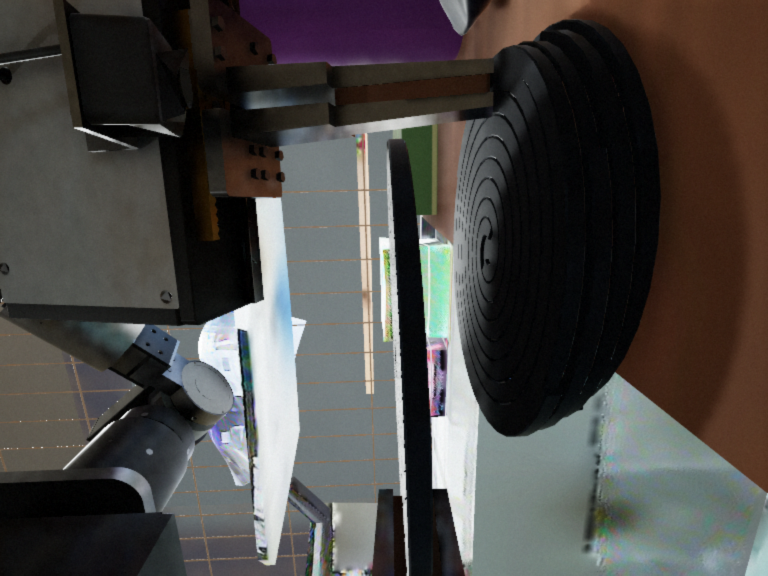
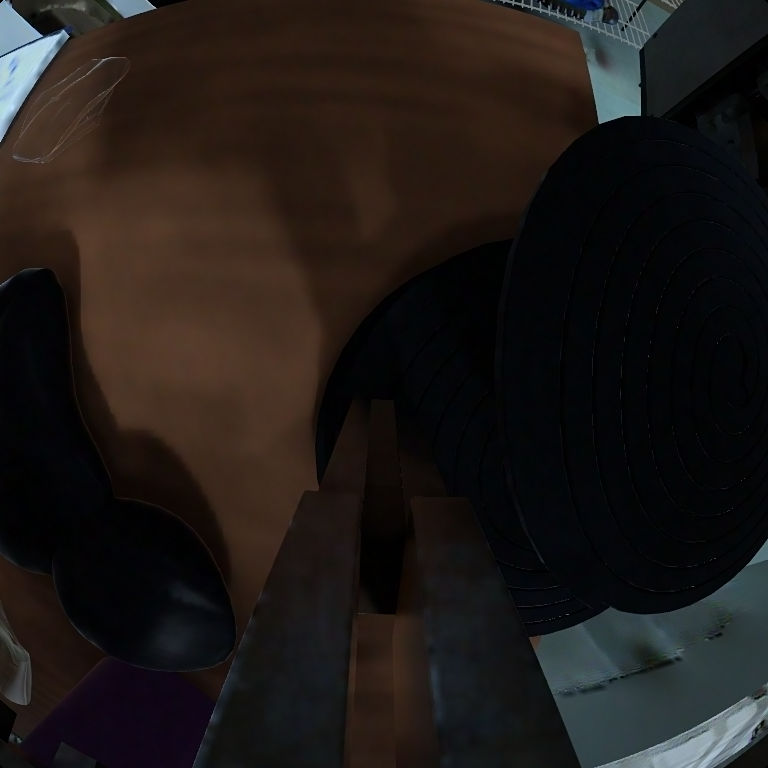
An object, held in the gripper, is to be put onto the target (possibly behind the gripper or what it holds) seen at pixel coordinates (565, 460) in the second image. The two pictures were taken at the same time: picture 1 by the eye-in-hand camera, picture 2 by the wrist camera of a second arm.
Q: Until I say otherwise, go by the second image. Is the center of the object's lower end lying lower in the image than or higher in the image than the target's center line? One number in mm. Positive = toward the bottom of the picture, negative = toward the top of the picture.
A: -28
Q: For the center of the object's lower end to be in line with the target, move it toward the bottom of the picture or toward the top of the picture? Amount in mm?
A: Down, 28 mm
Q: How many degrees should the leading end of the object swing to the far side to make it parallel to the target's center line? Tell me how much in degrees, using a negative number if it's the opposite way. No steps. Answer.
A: 1
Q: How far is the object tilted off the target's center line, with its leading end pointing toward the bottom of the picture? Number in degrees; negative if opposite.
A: -2
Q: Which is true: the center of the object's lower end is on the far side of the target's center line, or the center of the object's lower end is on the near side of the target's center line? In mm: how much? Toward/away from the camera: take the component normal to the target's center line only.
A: Far side, 25 mm
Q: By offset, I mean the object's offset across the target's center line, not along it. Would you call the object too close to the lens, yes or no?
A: No
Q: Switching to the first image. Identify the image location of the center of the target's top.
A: (485, 249)
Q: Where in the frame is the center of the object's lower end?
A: (409, 357)
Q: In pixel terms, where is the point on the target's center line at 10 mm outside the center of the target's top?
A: (455, 250)
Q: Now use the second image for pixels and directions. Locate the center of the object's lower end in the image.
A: (723, 371)
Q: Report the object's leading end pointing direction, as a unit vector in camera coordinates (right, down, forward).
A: [-0.04, -0.06, 1.00]
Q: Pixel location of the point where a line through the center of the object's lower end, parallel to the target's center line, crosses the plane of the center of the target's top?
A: (650, 370)
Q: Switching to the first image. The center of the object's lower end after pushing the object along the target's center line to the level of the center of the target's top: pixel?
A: (506, 354)
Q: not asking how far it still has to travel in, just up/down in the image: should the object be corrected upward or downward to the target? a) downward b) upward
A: b
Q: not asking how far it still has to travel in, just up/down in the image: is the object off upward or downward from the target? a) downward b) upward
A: a
